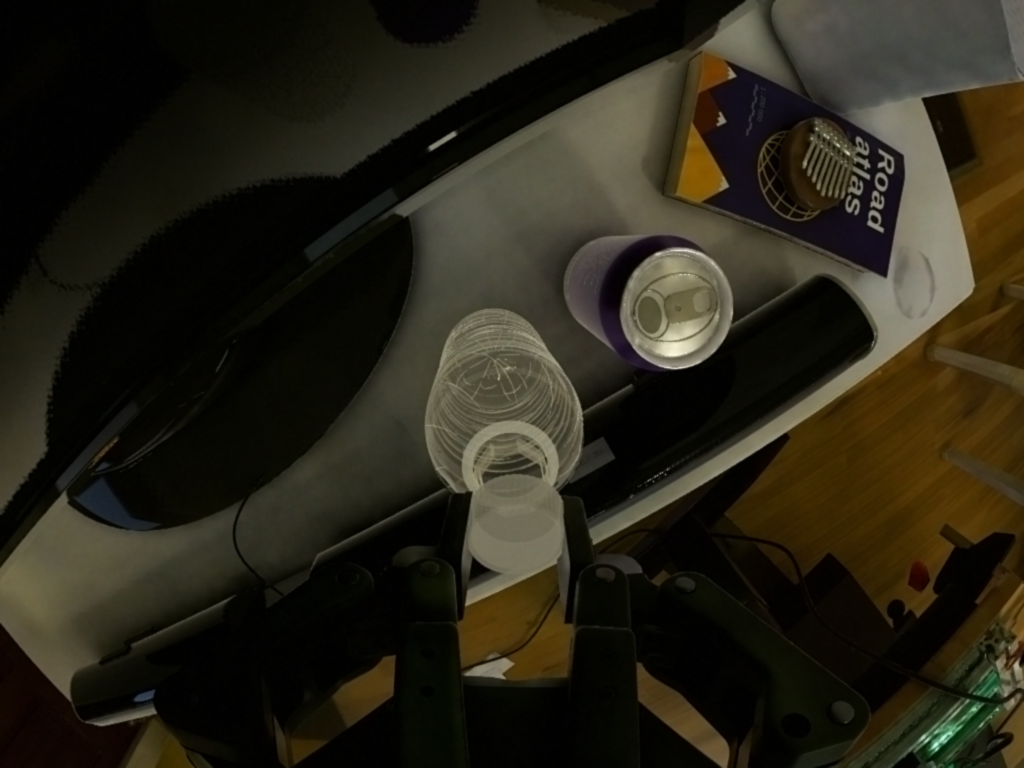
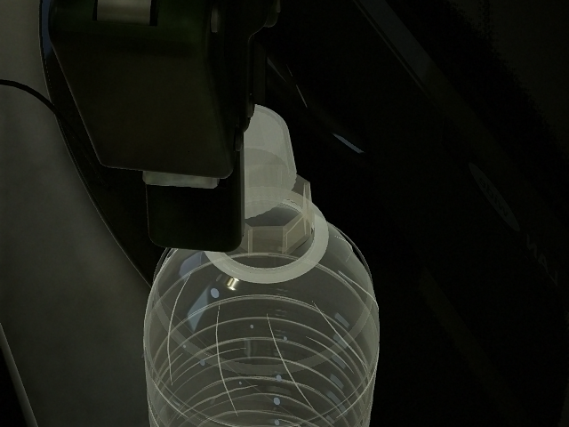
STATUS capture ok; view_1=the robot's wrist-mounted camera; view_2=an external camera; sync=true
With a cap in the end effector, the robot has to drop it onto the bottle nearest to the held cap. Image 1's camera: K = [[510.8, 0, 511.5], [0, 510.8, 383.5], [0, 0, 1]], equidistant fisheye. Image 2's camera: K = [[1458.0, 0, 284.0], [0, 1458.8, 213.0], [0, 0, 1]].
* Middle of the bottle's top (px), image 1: (512, 484)
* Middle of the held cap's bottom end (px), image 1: (516, 512)
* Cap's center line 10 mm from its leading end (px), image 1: (516, 534)
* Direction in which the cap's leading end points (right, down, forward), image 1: [0.01, -0.43, 0.90]
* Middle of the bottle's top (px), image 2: (265, 196)
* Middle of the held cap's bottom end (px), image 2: (236, 181)
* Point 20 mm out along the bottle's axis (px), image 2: (267, 136)
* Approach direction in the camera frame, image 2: [-0.03, 0.69, 0.73]
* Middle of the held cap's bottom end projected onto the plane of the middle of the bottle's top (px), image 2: (236, 195)
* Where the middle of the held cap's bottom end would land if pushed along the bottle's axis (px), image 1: (515, 504)

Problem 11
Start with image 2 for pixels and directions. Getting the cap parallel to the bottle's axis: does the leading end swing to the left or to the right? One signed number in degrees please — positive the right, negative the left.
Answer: -9

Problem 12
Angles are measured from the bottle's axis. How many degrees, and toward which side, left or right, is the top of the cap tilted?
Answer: 9 degrees, left

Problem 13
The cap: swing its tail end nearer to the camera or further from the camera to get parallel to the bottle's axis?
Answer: Nearer

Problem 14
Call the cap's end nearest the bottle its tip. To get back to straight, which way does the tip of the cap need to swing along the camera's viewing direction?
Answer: Away from the camera

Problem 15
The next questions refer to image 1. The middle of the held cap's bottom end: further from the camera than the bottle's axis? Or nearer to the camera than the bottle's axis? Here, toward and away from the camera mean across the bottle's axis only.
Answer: Further

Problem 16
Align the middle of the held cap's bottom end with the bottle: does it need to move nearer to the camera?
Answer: Yes
